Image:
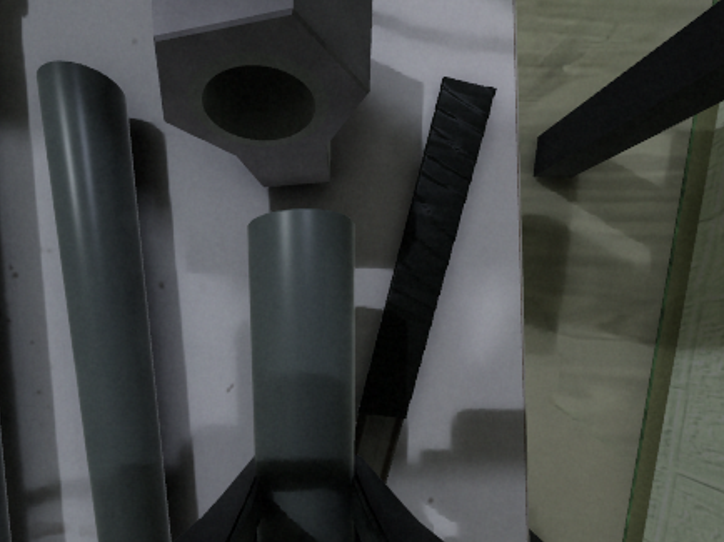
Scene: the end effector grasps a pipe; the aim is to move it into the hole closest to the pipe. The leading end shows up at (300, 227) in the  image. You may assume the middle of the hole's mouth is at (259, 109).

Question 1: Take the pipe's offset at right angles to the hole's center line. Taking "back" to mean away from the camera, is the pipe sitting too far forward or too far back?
too far forward
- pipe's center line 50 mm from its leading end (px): (303, 422)
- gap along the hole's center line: 29.1 mm

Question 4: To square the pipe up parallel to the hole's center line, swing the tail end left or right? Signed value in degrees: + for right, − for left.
-1

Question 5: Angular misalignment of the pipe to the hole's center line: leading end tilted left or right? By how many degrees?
left, 1°
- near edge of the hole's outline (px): (255, 65)

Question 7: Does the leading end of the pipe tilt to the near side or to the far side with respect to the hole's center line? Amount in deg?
far side, 1°
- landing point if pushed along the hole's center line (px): (301, 99)
